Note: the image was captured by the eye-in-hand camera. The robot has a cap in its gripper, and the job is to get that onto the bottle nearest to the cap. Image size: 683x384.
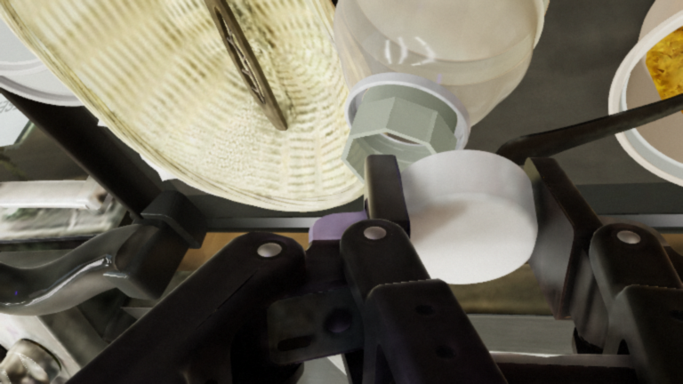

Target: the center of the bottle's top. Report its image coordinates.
(394, 165)
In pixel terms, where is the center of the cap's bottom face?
(459, 198)
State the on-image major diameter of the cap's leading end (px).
145 px
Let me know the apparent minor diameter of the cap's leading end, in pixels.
92 px
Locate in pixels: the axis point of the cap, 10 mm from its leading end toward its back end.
(462, 231)
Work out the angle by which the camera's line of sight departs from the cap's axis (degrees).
50°
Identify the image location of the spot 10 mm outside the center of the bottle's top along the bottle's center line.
(385, 197)
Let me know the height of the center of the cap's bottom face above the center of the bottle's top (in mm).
9 mm
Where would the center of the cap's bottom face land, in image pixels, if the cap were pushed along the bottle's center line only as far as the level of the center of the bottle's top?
(465, 168)
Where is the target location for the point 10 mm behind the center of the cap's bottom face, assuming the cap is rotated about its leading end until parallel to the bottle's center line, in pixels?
(452, 233)
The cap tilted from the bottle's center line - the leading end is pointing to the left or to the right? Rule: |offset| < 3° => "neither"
Left
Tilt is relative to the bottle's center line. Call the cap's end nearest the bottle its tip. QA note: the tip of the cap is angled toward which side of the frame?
Left
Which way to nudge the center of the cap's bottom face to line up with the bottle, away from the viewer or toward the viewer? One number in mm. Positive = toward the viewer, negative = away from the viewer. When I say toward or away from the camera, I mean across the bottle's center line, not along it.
-6
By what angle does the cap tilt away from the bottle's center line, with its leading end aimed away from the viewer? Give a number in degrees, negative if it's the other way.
8
